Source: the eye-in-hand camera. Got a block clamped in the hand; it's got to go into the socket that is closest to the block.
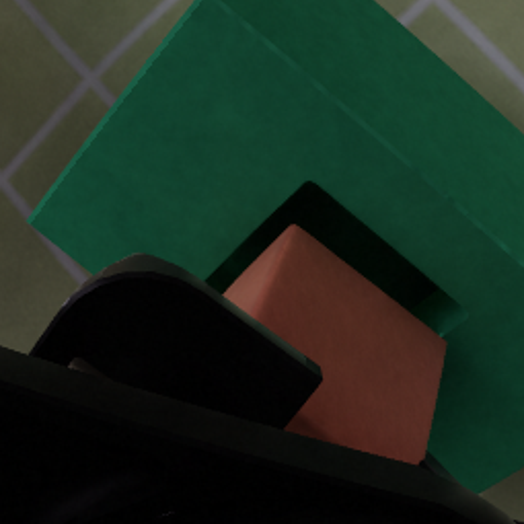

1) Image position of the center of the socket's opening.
[323, 307]

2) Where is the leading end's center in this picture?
[312, 339]

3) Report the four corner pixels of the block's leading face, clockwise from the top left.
[292, 221], [450, 343], [327, 438], [183, 333]

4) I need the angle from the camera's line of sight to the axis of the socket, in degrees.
40 deg

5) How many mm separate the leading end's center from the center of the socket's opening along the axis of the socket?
1.1 mm

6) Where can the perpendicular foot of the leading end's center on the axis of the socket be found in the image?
[321, 311]

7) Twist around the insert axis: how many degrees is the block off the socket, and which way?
2°, counterclockwise

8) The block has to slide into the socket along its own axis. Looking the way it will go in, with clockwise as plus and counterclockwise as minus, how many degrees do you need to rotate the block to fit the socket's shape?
+2°

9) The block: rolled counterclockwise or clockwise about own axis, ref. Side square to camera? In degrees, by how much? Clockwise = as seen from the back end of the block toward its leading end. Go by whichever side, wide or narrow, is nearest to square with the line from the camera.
clockwise, 22 deg

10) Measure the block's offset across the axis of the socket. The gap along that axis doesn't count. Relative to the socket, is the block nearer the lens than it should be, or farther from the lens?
Farther

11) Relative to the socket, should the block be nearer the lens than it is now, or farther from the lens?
Nearer
